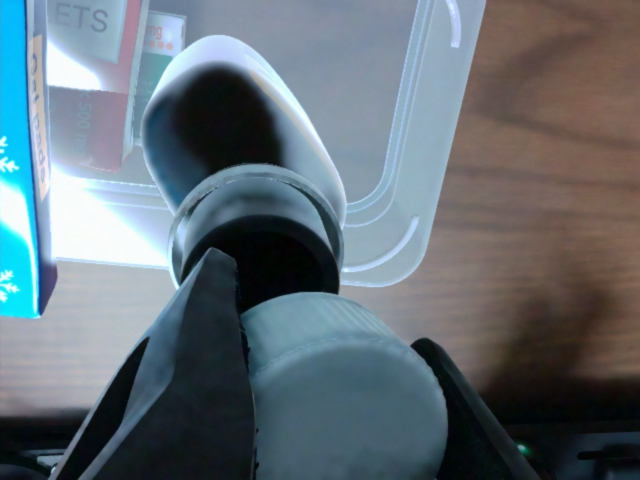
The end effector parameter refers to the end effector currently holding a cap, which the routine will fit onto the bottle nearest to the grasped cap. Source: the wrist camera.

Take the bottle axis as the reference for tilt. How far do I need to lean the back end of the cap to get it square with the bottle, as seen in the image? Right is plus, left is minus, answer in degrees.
-13.1°

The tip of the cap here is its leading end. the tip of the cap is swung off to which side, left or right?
left

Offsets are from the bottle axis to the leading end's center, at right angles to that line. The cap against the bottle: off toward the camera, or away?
away

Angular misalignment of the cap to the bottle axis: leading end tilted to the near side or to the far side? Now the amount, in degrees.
6.3° to the far side

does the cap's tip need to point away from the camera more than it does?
no

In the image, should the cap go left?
Yes

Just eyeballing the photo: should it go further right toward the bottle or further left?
It should go further left.
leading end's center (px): (298, 401)
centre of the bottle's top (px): (261, 290)
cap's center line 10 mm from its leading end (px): (324, 440)
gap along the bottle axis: 20 mm
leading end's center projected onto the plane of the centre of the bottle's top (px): (285, 323)
